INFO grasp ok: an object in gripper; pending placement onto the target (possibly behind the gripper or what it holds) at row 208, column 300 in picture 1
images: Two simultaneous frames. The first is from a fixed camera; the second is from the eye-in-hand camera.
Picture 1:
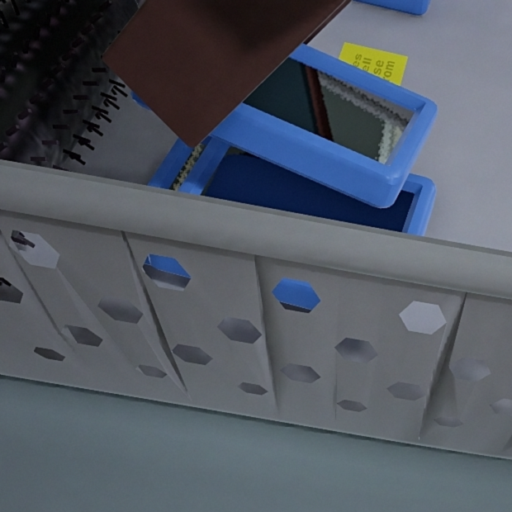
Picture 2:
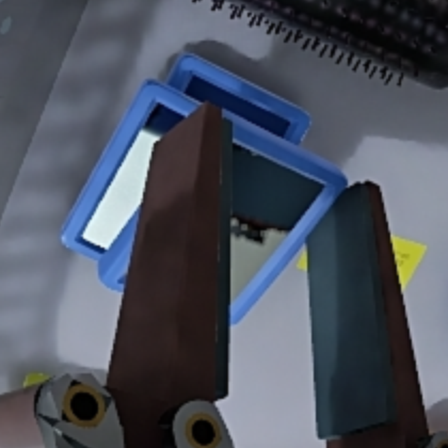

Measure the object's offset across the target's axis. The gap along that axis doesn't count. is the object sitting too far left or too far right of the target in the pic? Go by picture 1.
too far left

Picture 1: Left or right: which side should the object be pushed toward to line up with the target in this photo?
right

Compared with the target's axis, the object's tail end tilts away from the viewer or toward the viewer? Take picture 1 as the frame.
away

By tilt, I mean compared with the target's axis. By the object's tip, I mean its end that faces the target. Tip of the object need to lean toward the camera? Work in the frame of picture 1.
No

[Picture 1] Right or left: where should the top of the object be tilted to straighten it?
left

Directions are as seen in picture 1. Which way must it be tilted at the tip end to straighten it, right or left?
right

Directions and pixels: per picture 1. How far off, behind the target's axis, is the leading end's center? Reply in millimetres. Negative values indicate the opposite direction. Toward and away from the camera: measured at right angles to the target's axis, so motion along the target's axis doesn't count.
10.6
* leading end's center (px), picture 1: (294, 117)
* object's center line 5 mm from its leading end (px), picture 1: (300, 95)
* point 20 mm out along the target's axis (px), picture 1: (303, 131)
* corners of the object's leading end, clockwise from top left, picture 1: (123, 100), (217, 36), (431, 130), (388, 215)
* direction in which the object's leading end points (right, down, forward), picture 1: [-0.34, 0.73, 0.60]
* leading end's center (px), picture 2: (219, 219)
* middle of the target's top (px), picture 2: (170, 198)
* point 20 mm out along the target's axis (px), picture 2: (177, 227)
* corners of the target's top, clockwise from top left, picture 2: (151, 77), (285, 148), (188, 304), (55, 242)
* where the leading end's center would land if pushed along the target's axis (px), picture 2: (210, 198)
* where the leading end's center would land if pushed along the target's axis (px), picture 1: (293, 174)
